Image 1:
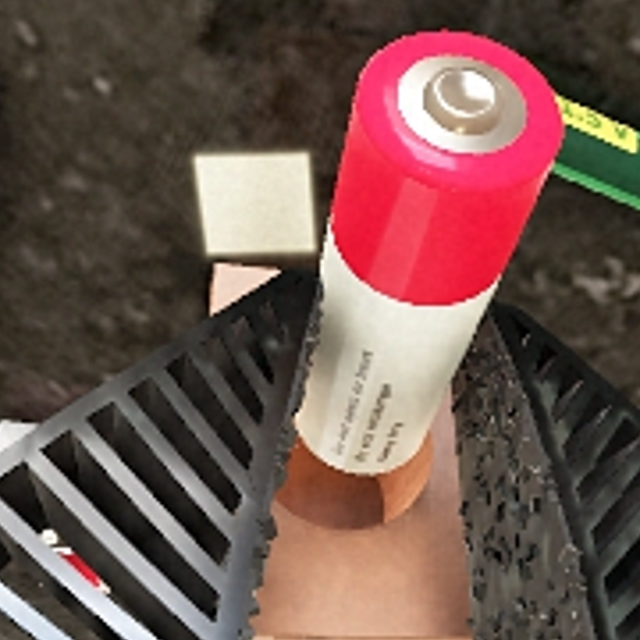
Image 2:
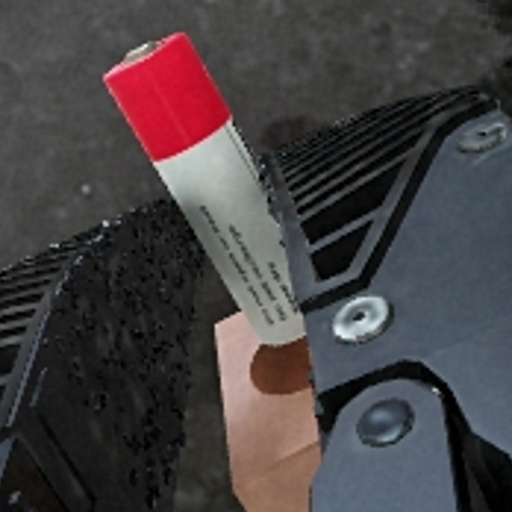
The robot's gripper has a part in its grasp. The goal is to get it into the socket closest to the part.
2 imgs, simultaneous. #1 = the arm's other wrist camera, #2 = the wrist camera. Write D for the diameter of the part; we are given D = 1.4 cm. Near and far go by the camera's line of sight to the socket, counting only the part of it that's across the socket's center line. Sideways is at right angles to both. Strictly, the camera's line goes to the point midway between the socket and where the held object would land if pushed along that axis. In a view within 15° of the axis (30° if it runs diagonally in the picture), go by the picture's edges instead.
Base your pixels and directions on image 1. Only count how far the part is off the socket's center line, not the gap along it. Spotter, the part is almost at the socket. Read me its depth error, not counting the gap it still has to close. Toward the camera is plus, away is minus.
-2 mm
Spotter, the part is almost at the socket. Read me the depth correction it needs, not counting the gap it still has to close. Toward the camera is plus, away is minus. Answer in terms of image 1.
+2 mm
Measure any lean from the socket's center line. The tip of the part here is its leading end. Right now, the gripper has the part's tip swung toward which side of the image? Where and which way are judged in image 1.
Right
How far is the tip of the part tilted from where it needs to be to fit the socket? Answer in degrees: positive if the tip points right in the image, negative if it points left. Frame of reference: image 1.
+3°
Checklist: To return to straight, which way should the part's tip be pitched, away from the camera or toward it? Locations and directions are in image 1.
The tip should be pitched 5° away from the camera.
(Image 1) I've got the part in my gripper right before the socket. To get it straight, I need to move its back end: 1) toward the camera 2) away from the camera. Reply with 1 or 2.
1
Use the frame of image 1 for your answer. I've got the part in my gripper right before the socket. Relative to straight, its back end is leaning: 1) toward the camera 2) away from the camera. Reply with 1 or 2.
2
